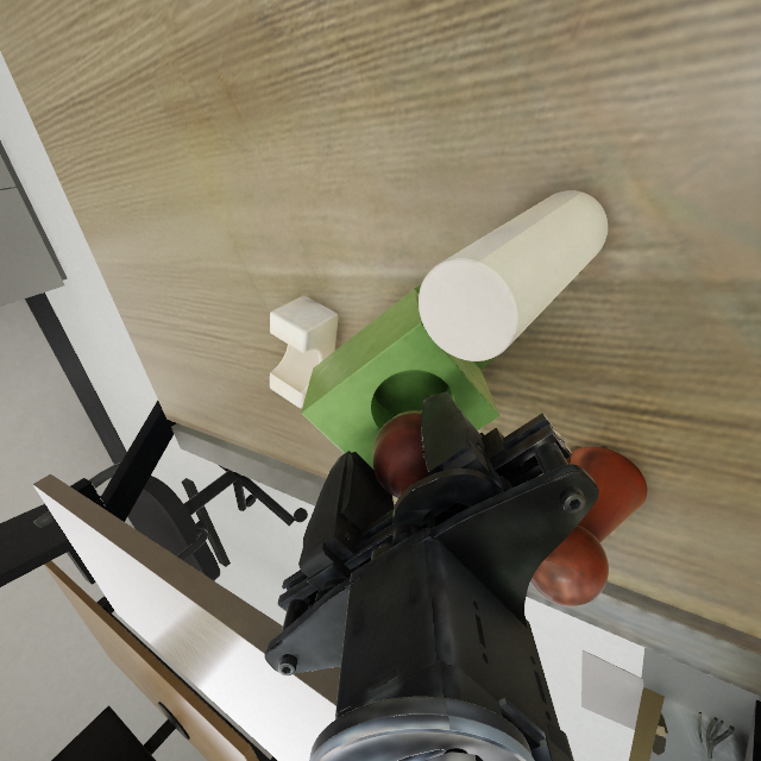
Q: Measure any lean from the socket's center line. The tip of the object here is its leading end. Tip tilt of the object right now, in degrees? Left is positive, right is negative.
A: -3°
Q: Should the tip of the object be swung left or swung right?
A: It should be swung left.
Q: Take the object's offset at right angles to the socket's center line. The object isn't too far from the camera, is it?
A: Yes, it is.
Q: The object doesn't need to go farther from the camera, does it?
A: No, it doesn't.
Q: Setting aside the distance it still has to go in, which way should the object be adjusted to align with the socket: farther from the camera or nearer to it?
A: Nearer
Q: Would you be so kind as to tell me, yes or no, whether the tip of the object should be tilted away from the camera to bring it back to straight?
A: No
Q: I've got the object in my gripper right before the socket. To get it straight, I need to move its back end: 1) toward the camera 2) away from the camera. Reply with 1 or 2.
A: 2
